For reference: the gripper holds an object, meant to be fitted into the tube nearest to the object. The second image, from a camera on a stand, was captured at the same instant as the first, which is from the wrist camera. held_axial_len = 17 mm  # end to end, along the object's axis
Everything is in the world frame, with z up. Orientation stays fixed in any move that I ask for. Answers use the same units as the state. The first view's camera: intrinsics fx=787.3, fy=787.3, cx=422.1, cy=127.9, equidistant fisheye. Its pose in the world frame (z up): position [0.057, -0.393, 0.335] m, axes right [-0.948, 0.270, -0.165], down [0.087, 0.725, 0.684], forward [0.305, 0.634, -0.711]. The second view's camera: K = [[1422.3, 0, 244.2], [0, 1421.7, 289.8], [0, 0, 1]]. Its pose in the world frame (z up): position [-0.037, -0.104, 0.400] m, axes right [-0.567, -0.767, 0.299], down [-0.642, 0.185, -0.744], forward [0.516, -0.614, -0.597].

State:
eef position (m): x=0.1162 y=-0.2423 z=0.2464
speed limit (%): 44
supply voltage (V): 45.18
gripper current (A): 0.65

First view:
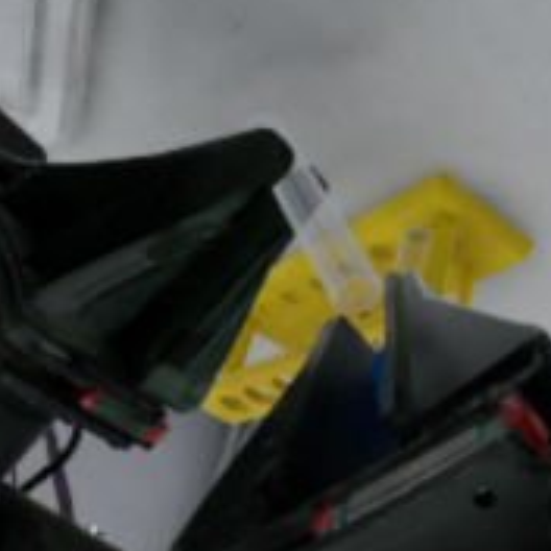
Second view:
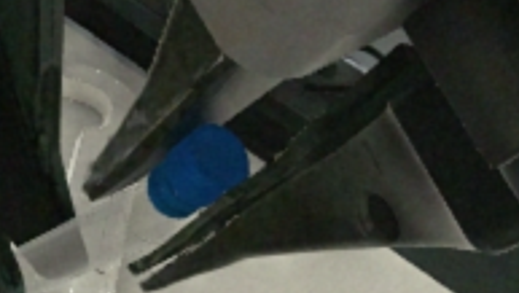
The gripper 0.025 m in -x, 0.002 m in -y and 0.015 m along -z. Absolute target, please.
x=0.0912 y=-0.2443 z=0.2314

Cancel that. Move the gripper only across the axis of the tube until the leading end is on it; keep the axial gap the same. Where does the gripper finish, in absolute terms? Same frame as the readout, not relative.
x=0.1159 y=-0.2482 z=0.2462

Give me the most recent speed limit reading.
44%
